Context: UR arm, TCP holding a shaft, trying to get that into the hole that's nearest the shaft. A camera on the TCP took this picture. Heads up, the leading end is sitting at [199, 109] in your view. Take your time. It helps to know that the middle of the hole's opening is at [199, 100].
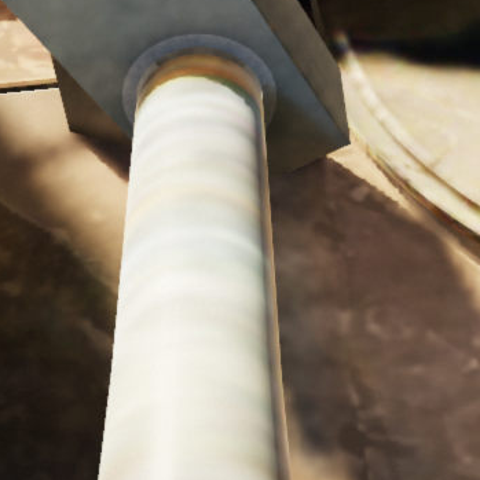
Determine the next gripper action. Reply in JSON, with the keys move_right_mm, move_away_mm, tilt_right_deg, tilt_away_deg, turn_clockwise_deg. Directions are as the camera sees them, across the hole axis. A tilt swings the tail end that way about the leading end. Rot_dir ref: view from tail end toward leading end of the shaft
{"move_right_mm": -0.1, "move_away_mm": 2.2, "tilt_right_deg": 0, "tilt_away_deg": 7, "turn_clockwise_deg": 0}

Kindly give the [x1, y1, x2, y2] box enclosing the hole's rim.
[136, 47, 262, 148]

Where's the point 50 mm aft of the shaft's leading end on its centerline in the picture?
[197, 261]

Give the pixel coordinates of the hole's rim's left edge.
[136, 99]

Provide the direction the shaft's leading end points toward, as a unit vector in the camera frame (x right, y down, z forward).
[0.00, -0.71, 0.70]

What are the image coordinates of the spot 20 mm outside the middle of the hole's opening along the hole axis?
[198, 160]

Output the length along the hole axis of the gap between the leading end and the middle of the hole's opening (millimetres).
6 mm

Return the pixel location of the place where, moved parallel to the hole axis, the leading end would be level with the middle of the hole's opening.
[200, 92]
